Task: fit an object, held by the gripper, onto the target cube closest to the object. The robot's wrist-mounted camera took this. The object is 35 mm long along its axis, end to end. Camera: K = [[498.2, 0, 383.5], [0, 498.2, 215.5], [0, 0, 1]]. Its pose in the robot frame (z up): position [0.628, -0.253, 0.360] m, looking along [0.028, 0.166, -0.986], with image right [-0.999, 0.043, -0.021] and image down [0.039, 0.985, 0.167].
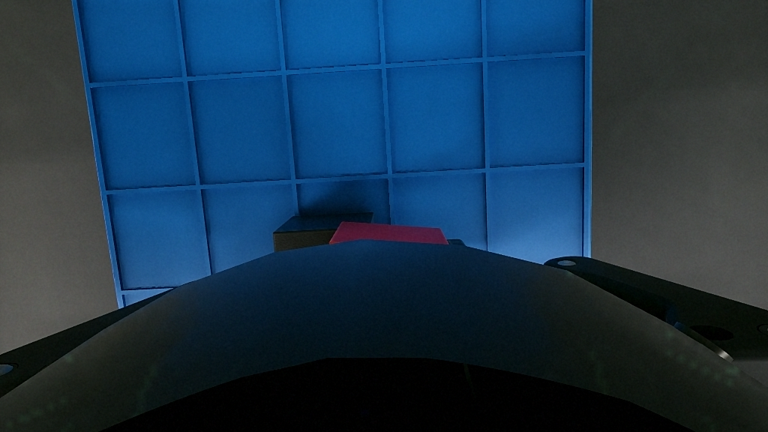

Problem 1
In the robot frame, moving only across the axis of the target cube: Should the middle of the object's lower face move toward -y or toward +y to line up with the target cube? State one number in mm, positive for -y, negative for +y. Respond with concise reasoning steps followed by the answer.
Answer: Move to the right ≈ -21.6 mm, along [-0.95, 0.30, 0.00]
Move away from the viewer ≈ 8.4 mm, along [0.30, 0.95, 0.00]
y: -21.6 × 0.3 + 8.4 × 0.95 = 1.5 mm
=> -1.5
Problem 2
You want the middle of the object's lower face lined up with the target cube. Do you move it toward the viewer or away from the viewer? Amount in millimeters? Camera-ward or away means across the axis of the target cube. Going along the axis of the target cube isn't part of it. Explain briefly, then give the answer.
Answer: Leading end at [387, 272], target cube at [324, 277]
Gap along the axis ≈ 2.6 mm
Pushed straight on, it lands at [387, 270]
Its miss has a component of 22.5 px toward the viewer
Scale that way ≈ 2.67 px/mm
Offset = 22.5 / 2.67 = 8.4 mm
=> 8.4 mm away
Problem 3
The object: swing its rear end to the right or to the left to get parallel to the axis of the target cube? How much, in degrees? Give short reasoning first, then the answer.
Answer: Leading end at [387, 272]
10 mm back along its center line: [387, 280]
If it were straight, that would be at [387, 281]
The difference has a component of 0.0 px to the right
At about 2.97 px/mm, that's 0.0 / 2.97 = 0.0 mm
Its rear end leans asin(0.0 / 10) = 0° that way
=> 0°
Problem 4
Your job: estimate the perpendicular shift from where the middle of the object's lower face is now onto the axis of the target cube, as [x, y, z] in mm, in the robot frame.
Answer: [23.1, 1.5, 0.0]
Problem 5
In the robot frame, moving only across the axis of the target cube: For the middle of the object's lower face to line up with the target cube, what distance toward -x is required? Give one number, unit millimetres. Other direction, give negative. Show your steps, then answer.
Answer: Move to the right ≈ -21.6 mm, along [-0.95, 0.30, 0.00]
Move away from the viewer ≈ 8.4 mm, along [0.30, 0.95, 0.00]
x: -21.6 × -0.95 + 8.4 × 0.3 = 23.0 mm
=> -23.0
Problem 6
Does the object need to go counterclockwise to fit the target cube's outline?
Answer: Yes
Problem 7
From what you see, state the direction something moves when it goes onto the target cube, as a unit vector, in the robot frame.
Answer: [0.00, 0.00, -1.00]
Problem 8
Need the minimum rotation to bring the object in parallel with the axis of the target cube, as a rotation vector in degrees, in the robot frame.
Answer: [-1, 0, 0]
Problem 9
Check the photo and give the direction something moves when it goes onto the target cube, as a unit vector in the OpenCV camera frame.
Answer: [0.02, -0.17, 0.99]
